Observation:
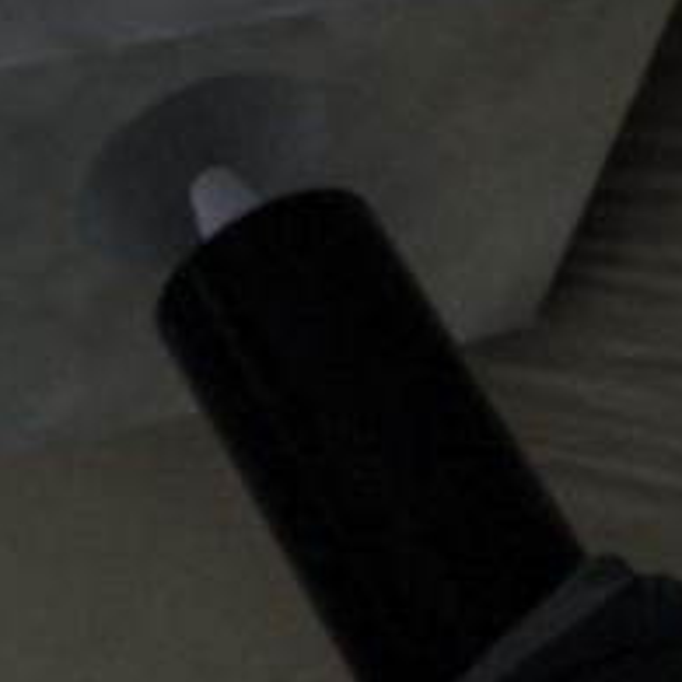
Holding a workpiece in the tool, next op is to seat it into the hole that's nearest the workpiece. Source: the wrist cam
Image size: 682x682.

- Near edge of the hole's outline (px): (164, 96)
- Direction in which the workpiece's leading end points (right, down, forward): [-0.47, -0.83, 0.32]
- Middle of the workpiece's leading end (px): (210, 183)
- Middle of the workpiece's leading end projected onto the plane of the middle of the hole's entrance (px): (205, 174)
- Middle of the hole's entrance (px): (206, 175)
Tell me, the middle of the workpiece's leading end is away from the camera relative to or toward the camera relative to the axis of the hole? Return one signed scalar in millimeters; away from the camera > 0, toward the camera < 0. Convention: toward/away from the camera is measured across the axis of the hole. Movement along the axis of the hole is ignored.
-0.2
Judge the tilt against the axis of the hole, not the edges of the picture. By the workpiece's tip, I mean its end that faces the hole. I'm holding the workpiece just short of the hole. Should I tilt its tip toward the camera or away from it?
Away from the camera.
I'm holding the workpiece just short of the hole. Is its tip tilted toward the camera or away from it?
Toward the camera.
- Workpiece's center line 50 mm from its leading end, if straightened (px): (432, 607)
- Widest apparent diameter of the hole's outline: 274 px
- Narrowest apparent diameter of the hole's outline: 166 px
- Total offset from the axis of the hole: 0.2 mm
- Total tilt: 4.4 deg
